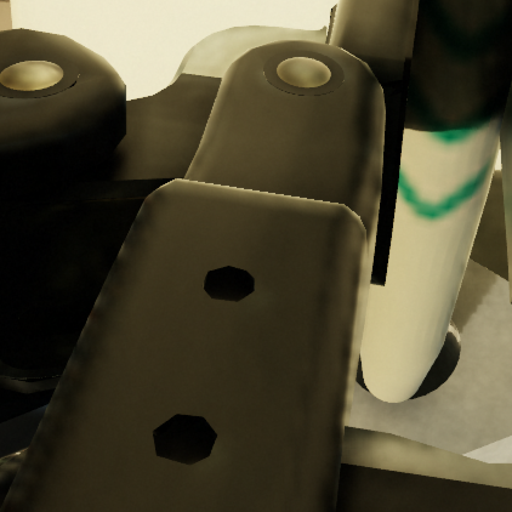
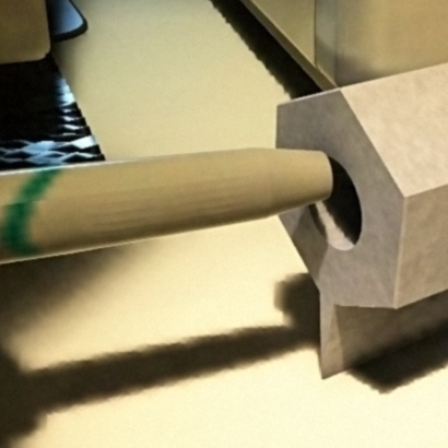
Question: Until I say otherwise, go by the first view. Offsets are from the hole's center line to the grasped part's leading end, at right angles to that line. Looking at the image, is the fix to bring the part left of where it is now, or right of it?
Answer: The fix is to bring it right.
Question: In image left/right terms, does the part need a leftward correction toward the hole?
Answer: No
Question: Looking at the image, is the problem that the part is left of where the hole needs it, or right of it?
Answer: It's left of it.
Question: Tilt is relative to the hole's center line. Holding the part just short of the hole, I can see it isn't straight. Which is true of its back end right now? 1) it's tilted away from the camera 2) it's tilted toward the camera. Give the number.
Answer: 2
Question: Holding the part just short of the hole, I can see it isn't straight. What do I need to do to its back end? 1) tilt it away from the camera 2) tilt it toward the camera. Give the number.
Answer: 1
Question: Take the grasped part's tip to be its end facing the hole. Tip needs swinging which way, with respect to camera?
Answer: Toward the camera.
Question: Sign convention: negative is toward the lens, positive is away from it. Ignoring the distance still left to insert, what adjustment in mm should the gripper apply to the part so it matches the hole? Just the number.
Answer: 6.2
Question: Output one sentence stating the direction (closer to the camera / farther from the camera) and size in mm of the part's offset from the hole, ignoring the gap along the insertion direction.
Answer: The part is 6.2 mm closer to the camera.
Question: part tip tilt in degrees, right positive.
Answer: -12.1
